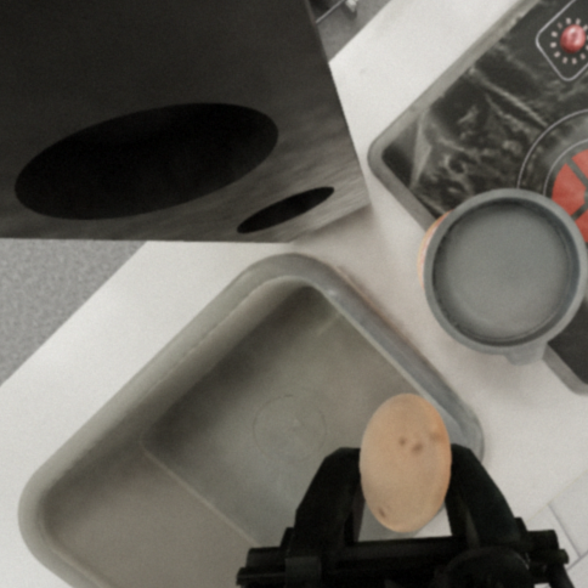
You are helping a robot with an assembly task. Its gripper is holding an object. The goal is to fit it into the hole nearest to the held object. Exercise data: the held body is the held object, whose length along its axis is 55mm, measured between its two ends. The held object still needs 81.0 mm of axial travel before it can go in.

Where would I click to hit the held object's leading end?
[407, 397]
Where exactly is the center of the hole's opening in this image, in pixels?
[287, 210]
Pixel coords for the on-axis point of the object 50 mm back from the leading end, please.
[403, 510]
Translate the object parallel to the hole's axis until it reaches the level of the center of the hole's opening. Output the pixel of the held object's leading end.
[309, 207]
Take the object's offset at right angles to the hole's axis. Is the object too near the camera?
No
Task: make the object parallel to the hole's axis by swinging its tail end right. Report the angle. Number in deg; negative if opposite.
+27
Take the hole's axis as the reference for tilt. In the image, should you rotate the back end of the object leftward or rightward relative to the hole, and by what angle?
Rightward, 27°
